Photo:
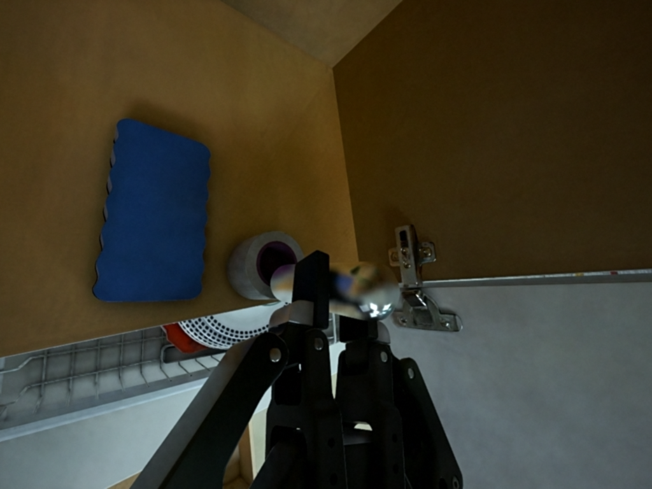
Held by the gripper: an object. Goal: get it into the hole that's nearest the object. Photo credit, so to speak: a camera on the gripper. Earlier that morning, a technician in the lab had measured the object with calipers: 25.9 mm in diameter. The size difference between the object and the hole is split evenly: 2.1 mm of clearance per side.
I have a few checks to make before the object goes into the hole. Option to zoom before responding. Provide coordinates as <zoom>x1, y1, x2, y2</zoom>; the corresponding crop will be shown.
<zoom>200, 190, 380, 370</zoom>
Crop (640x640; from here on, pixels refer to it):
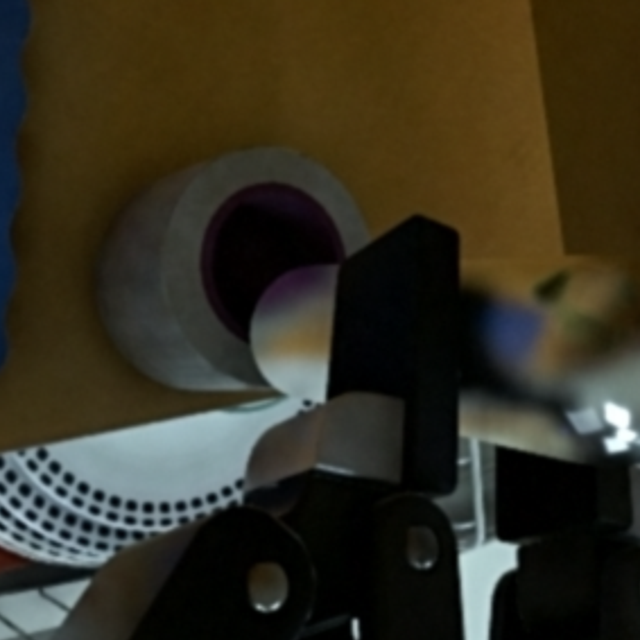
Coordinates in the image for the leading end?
[309, 331]
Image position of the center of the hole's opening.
[277, 264]
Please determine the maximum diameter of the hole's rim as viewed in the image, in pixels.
145 px
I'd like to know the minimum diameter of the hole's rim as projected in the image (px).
125 px
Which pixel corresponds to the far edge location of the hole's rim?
[337, 258]
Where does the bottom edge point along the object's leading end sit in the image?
[314, 396]
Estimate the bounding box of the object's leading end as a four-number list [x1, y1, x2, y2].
[248, 266, 365, 397]
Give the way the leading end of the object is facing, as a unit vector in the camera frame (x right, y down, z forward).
[-0.57, 0.08, 0.82]
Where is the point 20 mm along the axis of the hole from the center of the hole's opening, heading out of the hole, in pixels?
[332, 254]
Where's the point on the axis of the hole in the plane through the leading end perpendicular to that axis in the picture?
[304, 259]
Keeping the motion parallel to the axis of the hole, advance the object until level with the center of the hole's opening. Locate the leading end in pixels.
[282, 333]
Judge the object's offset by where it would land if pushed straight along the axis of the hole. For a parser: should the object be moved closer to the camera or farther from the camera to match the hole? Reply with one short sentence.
It should be moved farther from the camera.
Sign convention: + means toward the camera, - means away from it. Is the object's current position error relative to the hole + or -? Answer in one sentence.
The error is +.
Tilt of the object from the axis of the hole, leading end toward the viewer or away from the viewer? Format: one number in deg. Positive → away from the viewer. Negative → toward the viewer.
8
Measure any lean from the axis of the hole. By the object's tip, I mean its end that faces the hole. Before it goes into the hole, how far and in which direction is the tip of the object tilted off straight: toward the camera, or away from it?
8° away from the camera
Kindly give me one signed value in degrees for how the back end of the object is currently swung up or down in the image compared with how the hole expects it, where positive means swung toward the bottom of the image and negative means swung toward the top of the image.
+4°
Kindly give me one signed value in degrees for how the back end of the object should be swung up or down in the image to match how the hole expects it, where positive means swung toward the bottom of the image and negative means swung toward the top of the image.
-4°
